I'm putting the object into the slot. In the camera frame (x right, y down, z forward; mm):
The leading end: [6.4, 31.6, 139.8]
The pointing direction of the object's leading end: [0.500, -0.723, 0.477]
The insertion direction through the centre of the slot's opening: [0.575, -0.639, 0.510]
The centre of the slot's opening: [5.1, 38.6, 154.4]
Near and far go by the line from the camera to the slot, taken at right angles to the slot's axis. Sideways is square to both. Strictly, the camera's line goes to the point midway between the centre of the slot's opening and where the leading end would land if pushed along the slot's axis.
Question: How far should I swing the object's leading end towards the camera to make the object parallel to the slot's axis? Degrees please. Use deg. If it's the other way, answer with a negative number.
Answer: -3

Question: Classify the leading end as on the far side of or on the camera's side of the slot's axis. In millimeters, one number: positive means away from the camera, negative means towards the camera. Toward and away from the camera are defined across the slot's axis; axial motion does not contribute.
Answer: -16.1

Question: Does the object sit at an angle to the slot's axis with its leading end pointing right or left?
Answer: left
